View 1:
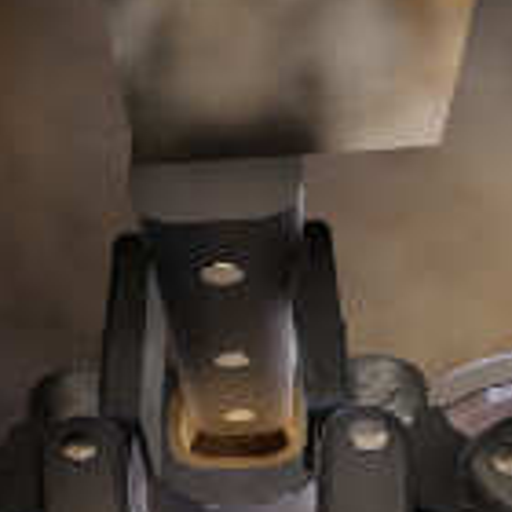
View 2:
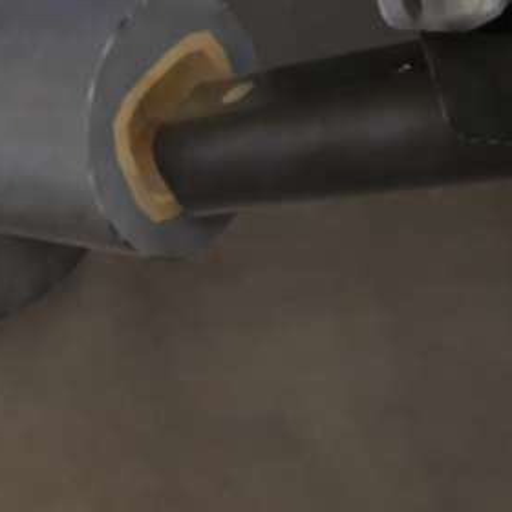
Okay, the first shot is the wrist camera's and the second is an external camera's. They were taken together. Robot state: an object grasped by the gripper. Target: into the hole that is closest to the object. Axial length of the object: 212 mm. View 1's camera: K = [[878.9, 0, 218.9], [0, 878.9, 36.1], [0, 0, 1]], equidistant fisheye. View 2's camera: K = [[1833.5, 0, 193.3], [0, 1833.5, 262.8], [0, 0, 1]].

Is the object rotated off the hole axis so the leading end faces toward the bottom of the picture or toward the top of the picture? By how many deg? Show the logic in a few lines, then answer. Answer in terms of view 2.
Leading end at (202, 147)
50 mm back along its center line: (392, 115)
If it were straight, that would be at (416, 173)
The difference has a component of 54.4 px toward the top of the picture
At about 5.68 px/mm, that's 54.4 / 5.68 = 9.6 mm
Its back end leans asin(9.6 / 50) = 11° that way, so its leading end points toward the bottom of the picture
So: Down, 11 degrees
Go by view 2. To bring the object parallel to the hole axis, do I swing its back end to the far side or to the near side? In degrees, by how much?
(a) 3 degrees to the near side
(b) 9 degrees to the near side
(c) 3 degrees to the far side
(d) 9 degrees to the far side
d
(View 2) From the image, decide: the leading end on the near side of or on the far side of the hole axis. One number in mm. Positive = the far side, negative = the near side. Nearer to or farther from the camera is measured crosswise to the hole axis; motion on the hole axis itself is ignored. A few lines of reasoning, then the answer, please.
View 2: leading end at (202, 147), hole at (181, 125)
View 1: leading end at (241, 398), hole at (236, 420)
Let g be the gap along the axis, d the offset away from view 2's camera, and s the offset downward in view 2
s ≈ 3.9 mm
In view 2 it looks 4.5 mm out along the axis: 0.76 g + 0.65 d = 4.5
In view 1 it looks 1.6 mm across the axis (right is positive): -0.72 d + 0.7 s = 1.6
Solving: g = 4.6 mm, d = 1.6 mm
So: 1.6
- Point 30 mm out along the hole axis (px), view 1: (231, 358)
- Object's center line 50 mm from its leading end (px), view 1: (231, 329)
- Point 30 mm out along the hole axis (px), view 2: (303, 138)
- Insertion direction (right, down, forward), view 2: [-0.76, -0.13, 0.64]
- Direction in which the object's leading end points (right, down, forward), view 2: [-0.66, 0.06, 0.75]
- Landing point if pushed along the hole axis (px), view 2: (184, 145)
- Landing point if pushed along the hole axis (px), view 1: (241, 407)
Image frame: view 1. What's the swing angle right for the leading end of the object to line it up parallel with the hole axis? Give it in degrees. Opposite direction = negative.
-1
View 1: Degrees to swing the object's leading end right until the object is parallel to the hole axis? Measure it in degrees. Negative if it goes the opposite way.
-1
